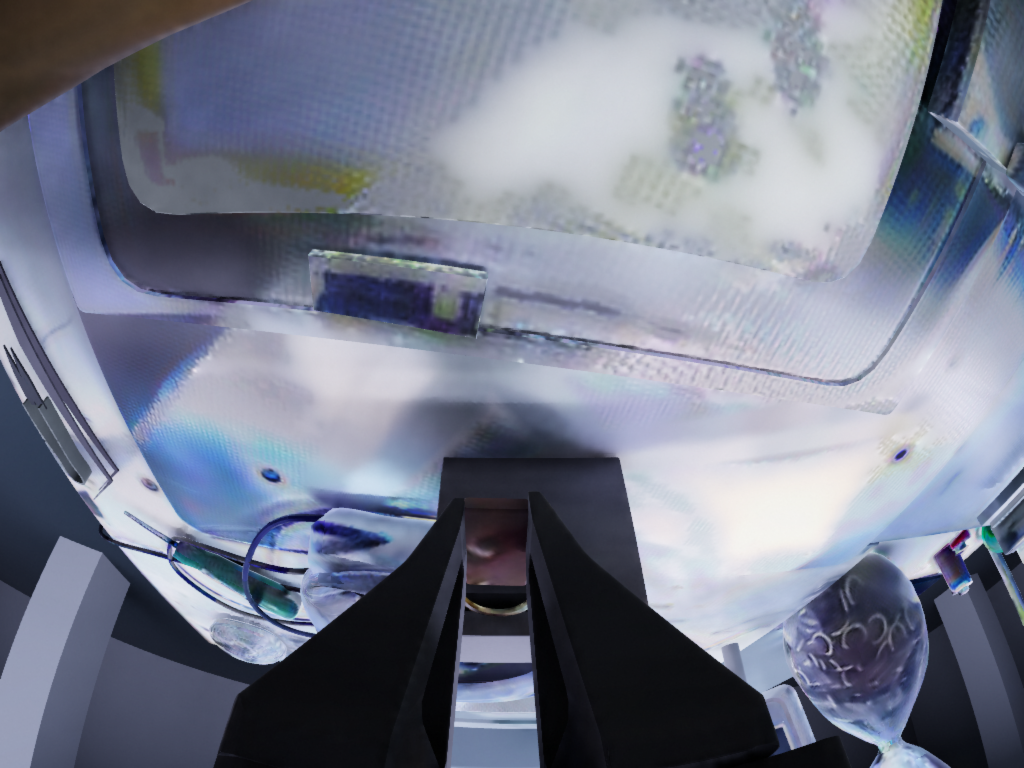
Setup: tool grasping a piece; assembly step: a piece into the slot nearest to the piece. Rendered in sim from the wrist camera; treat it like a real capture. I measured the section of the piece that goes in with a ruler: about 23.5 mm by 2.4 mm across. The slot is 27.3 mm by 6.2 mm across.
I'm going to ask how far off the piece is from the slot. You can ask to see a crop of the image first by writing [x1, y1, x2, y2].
[390, 470, 590, 670]
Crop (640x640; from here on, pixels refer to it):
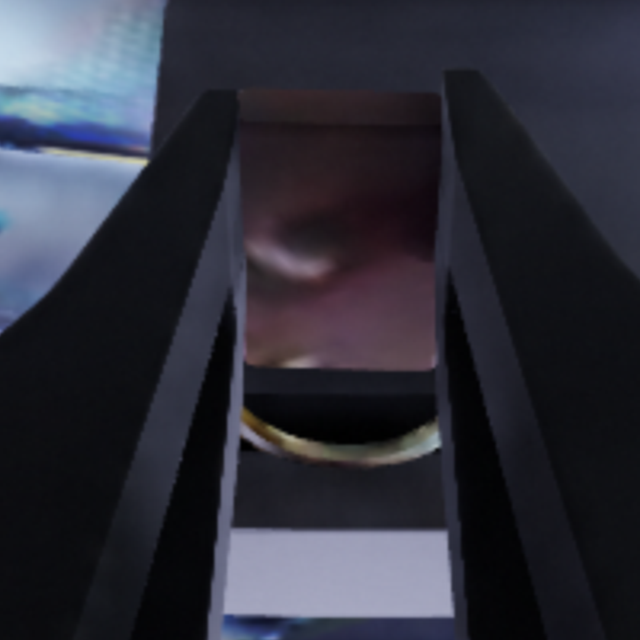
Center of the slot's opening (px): (341, 423)
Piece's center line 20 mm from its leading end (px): (341, 335)
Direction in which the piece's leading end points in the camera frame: [-0.02, 0.88, 0.48]
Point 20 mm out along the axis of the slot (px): (339, 331)
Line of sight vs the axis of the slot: 23.3°
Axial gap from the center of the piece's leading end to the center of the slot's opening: 0.3 mm
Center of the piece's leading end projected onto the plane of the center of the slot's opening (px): (342, 465)
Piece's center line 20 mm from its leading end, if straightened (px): (341, 376)
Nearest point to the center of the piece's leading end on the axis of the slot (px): (341, 422)
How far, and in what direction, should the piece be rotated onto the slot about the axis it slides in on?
1.5 degrees counterclockwise
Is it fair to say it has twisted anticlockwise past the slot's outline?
No
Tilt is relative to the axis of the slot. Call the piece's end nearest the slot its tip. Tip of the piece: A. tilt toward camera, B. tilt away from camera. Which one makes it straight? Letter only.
B
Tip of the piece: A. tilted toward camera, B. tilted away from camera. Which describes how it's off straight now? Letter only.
A
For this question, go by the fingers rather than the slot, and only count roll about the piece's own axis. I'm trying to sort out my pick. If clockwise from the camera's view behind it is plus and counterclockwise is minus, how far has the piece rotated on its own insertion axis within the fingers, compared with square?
1.5°
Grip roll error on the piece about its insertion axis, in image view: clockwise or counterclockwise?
clockwise
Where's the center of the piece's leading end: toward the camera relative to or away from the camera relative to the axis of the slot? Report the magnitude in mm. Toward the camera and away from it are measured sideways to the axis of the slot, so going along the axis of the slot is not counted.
4.4 mm toward
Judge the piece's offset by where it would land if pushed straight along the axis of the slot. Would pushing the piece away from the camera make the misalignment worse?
No
